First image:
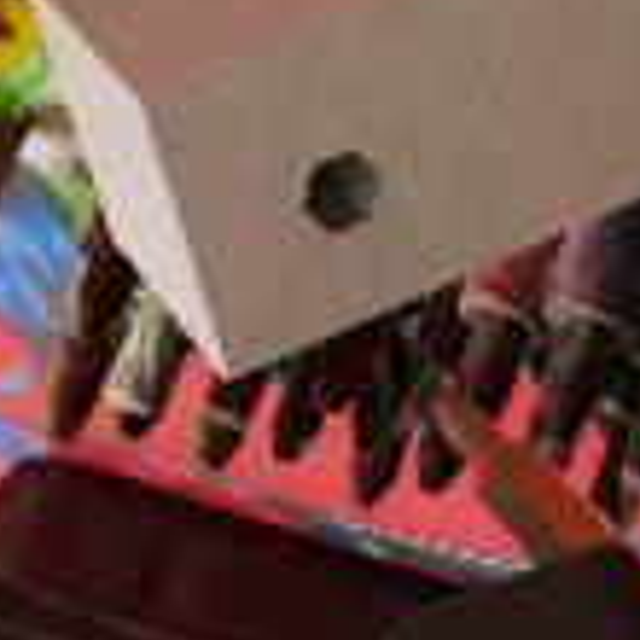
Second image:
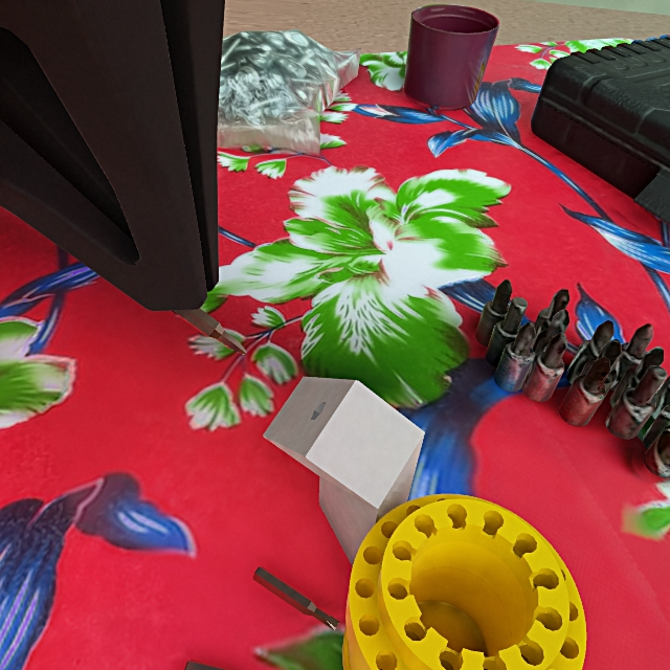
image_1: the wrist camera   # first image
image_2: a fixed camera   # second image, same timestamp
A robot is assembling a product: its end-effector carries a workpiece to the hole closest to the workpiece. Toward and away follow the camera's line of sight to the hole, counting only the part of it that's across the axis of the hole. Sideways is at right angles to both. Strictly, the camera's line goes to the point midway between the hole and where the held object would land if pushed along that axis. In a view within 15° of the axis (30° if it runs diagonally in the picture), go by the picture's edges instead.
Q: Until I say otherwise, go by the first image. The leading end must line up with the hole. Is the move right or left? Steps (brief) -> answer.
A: Leading end at [440, 399], hole at [342, 192]
Gap along the axis ≈ 23.6 mm
Pushed straight in, it lands at [278, 222]
Its miss has a component of 67.0 px left
Scale that way ≈ 15.92 px/mm
Offset = 67.0 / 15.92 = 4.2 mm
Final answer: right
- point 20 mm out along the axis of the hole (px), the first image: [483, 335]
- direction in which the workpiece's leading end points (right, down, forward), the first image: [-0.48, -0.50, 0.72]
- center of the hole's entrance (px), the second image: [318, 410]
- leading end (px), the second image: [245, 353]
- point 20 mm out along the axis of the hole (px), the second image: [253, 363]
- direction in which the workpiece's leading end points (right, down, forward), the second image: [0.76, 0.59, 0.26]
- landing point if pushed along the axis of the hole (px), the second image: [324, 412]
